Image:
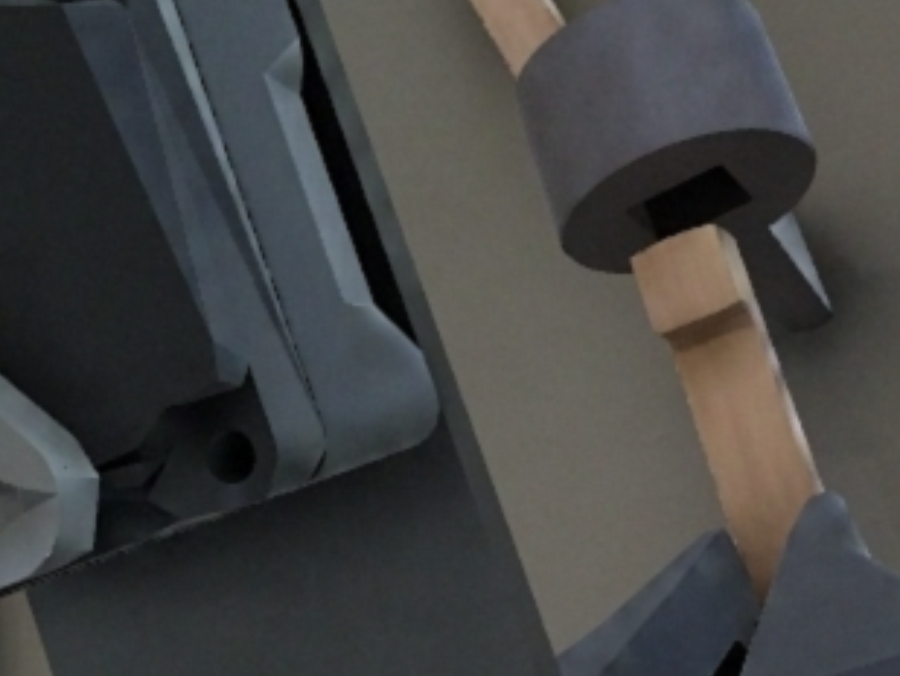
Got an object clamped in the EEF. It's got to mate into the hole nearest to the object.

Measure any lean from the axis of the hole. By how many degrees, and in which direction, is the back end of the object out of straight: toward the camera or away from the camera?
7°, away from the camera

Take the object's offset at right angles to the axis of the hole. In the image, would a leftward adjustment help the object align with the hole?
No

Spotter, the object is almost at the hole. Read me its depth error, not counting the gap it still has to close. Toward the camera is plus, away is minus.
+3.9 mm

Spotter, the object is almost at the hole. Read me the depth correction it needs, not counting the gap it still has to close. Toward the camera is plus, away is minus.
-3.9 mm
